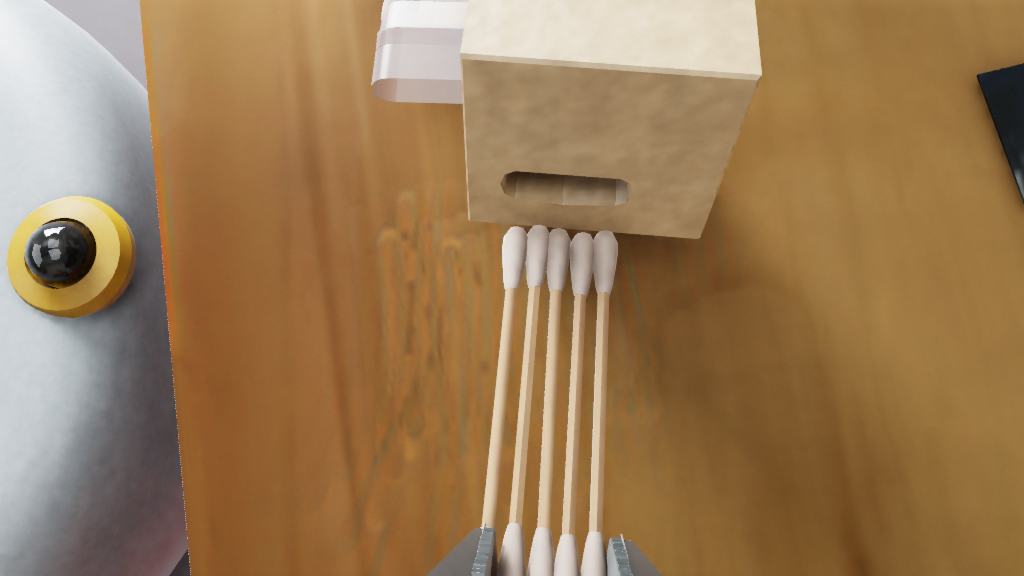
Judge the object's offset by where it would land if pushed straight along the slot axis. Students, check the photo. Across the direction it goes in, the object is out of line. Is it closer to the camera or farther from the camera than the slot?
Farther

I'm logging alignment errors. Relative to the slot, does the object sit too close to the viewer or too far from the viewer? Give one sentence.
It sits too far from the viewer.
